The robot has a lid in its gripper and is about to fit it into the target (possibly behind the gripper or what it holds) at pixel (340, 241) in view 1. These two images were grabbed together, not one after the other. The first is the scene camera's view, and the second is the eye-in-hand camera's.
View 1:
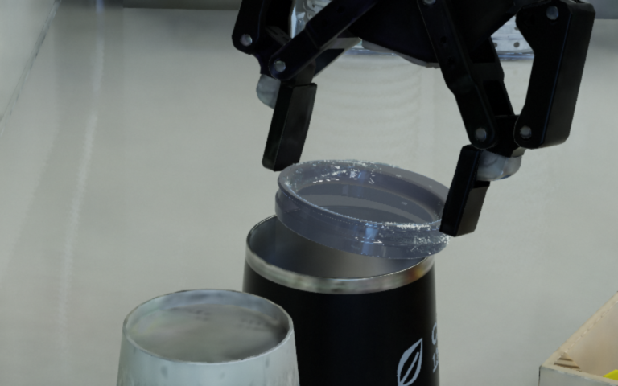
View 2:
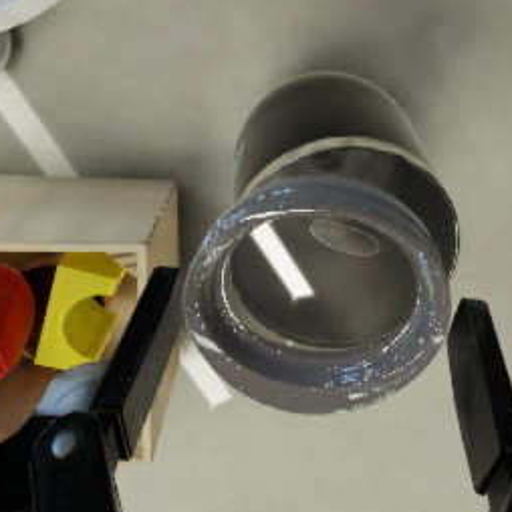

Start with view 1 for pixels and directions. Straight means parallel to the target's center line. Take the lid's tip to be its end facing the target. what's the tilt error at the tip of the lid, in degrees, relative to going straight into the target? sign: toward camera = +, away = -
+3°
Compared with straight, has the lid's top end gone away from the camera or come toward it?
Away
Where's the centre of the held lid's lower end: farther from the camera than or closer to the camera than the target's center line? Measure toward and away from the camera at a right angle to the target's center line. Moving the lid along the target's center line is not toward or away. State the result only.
Closer
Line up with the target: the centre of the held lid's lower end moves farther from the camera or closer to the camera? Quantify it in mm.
4 mm farther
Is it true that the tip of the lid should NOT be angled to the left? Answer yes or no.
yes
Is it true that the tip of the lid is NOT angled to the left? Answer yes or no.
no
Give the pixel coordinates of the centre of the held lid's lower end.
(361, 226)
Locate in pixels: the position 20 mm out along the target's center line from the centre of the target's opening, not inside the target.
(341, 197)
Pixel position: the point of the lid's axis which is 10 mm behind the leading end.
(366, 204)
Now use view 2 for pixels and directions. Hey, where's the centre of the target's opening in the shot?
(346, 254)
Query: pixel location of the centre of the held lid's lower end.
(319, 272)
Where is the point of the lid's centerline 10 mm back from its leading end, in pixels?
(317, 298)
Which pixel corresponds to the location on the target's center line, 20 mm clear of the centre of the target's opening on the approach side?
(355, 296)
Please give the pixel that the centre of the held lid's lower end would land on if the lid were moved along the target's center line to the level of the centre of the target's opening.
(317, 255)
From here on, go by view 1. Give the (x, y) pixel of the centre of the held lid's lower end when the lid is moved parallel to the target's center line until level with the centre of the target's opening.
(361, 245)
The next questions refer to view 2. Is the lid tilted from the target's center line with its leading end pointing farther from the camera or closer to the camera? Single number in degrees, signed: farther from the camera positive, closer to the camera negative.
-6
